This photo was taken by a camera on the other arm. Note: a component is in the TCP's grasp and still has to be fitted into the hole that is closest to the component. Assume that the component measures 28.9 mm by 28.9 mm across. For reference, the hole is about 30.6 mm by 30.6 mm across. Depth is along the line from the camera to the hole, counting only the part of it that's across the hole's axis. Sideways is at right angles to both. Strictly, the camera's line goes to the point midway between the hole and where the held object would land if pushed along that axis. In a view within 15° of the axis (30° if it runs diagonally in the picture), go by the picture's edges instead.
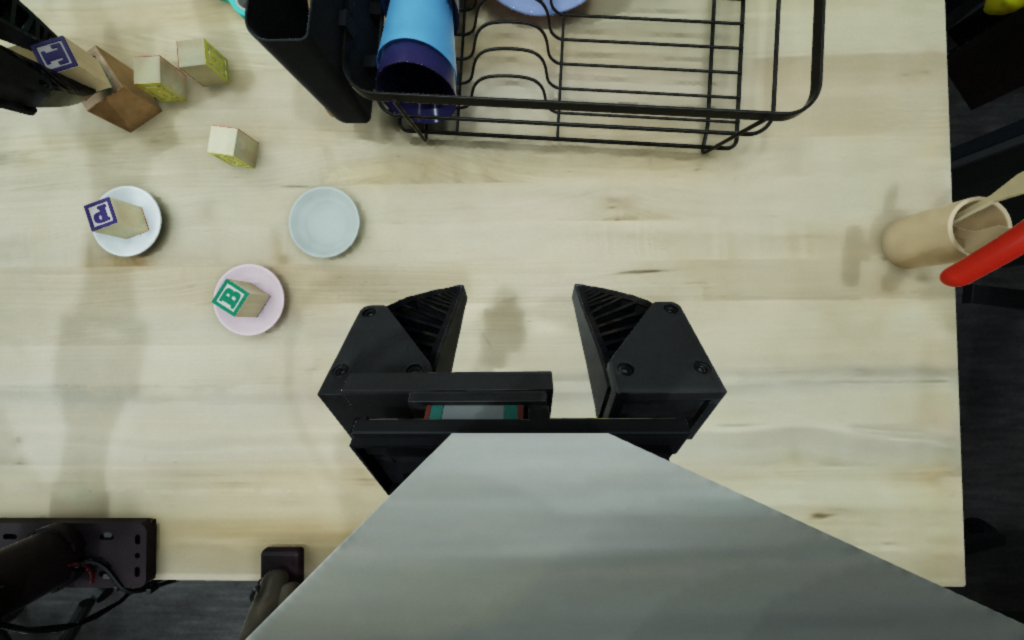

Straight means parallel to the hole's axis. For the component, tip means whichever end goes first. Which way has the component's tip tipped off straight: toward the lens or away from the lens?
Away from the lens, by 8°.

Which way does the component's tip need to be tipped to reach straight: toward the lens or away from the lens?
Toward the lens, by 8°.

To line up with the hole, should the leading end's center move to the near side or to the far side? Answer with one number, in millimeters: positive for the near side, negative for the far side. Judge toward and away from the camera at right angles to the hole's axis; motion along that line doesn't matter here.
-18.0

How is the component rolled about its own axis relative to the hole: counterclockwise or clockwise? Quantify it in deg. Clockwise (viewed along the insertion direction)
clockwise, 10°

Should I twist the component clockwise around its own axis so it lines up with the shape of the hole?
no

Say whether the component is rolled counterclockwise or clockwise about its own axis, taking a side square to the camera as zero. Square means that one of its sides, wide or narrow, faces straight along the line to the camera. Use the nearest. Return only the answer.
clockwise
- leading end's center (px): [91, 78]
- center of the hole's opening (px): [89, 75]
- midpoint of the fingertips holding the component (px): [84, 73]
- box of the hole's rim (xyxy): [70, 55, 109, 95]
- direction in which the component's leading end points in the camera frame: [-0.13, -0.01, 0.99]
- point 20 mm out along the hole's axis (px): [63, 59]
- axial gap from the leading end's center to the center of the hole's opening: 9.4 mm
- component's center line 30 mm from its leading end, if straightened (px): [48, 54]
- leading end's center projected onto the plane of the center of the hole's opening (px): [103, 85]
